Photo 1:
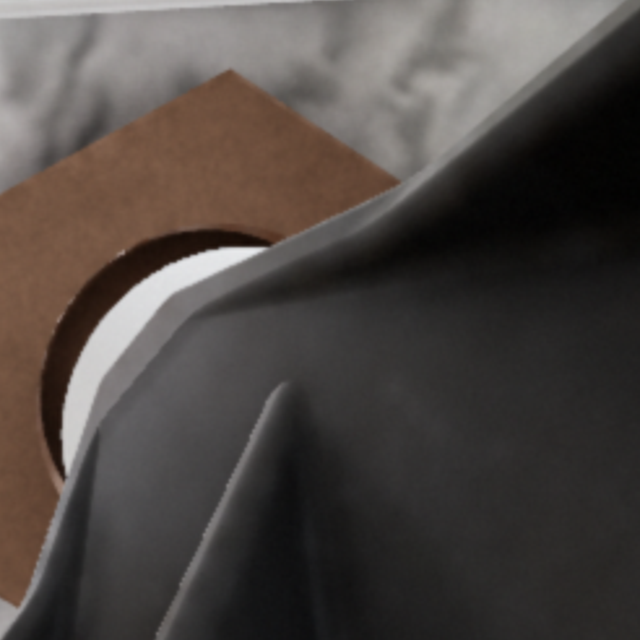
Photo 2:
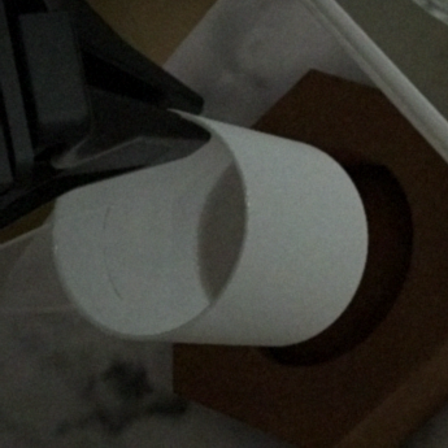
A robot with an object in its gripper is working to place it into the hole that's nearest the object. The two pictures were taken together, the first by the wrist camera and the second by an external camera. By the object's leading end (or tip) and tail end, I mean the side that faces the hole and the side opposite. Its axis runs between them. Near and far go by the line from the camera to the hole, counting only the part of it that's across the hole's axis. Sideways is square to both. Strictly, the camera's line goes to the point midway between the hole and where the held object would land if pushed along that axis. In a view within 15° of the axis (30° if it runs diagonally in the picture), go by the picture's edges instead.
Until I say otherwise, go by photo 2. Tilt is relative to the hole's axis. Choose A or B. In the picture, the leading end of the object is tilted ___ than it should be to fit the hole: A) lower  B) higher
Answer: B
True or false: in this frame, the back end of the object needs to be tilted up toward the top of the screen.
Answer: True
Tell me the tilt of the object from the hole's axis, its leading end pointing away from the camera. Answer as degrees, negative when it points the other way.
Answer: 8.2
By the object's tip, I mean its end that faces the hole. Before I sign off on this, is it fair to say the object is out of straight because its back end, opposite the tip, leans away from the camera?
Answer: No
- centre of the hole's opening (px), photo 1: [215, 405]
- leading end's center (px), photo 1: [230, 422]
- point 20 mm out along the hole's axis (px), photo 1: [239, 424]
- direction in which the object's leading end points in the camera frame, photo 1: [-0.23, -0.23, 0.94]
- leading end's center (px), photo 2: [282, 243]
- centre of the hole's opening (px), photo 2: [315, 255]
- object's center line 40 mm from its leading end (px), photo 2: [172, 229]
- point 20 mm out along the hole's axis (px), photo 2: [261, 227]
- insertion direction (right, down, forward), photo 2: [0.53, 0.31, 0.79]
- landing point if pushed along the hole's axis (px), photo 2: [313, 259]
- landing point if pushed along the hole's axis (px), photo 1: [217, 411]
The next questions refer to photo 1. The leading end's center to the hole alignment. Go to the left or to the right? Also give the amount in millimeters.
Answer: left, 0.3 mm
